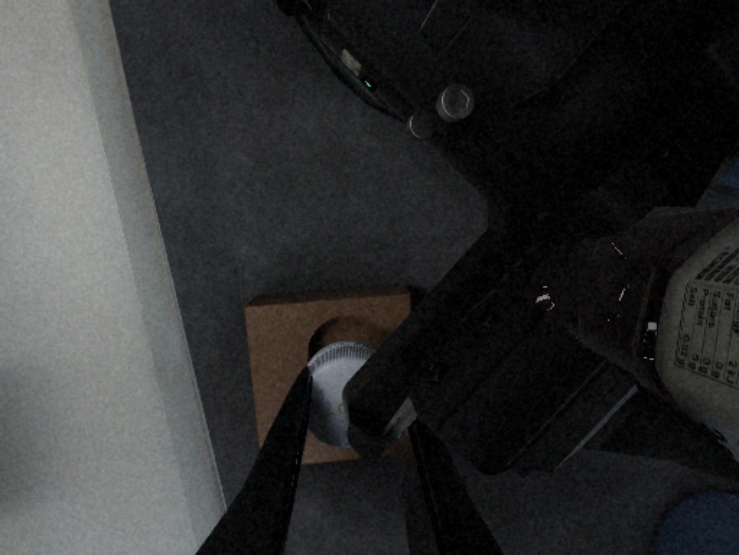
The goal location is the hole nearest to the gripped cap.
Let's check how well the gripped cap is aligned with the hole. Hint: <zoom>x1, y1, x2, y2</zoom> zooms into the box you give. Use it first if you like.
<zoom>280, 270, 450, 440</zoom>
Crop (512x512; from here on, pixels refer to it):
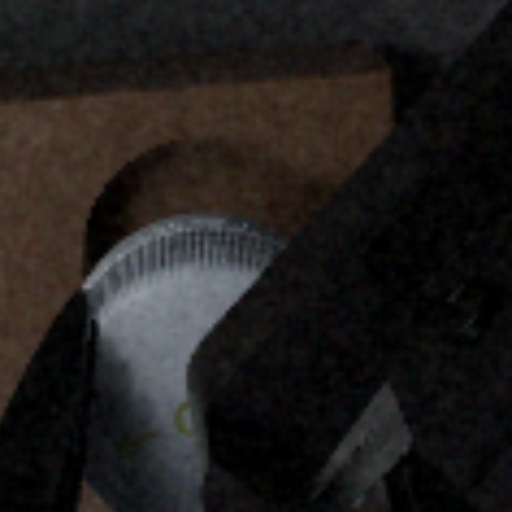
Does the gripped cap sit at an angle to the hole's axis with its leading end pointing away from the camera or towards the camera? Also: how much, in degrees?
towards, 4°
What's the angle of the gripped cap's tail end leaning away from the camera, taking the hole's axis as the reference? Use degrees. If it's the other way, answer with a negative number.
4
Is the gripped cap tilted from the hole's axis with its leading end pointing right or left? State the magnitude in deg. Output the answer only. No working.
left, 1°
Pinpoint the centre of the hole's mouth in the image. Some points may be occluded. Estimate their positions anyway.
(203, 256)
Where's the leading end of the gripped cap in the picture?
(205, 342)
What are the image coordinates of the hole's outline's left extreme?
(81, 263)
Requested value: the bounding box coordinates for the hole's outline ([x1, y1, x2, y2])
[82, 136, 324, 373]
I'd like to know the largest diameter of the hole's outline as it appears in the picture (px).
243 px
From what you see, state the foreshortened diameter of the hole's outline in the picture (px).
235 px
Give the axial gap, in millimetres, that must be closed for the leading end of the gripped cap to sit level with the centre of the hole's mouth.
31.1 mm
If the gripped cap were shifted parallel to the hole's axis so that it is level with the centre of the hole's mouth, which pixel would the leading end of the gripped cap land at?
(201, 257)
